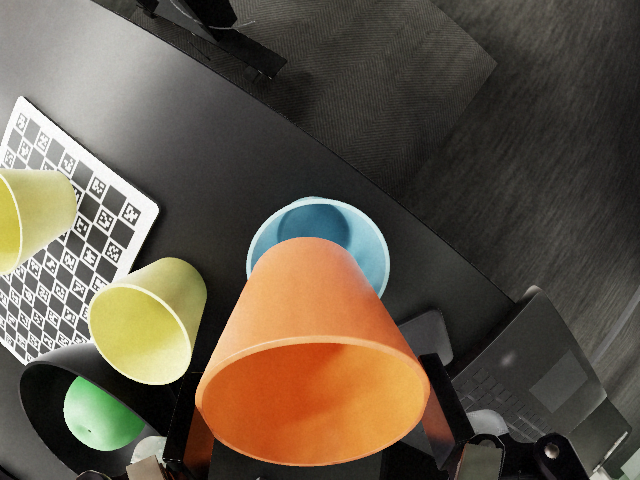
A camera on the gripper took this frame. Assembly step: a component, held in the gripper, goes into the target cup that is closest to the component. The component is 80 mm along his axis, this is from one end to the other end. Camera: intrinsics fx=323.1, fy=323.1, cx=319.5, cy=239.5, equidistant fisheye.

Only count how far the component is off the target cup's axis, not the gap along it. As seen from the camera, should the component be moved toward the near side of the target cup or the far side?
near
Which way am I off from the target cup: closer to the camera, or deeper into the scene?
Deeper into the scene.
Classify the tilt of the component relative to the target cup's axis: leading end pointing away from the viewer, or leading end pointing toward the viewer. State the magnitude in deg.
toward, 10 deg
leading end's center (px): [306, 285]
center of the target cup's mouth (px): [319, 271]
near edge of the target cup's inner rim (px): [312, 203]
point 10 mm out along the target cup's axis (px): [320, 278]
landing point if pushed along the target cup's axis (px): [306, 280]
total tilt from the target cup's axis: 10 deg
